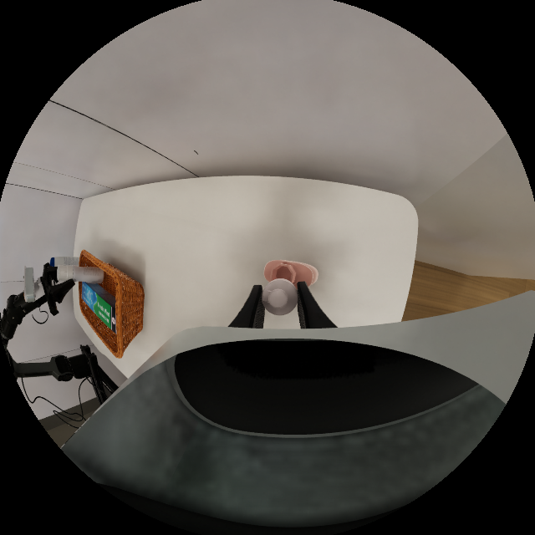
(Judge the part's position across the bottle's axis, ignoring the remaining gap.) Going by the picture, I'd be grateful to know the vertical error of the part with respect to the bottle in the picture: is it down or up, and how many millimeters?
Down, 14 mm
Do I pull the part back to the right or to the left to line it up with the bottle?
left
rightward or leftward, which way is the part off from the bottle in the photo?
rightward
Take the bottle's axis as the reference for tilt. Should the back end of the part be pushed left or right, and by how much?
Left, 11°
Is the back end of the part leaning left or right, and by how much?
Right, 11°
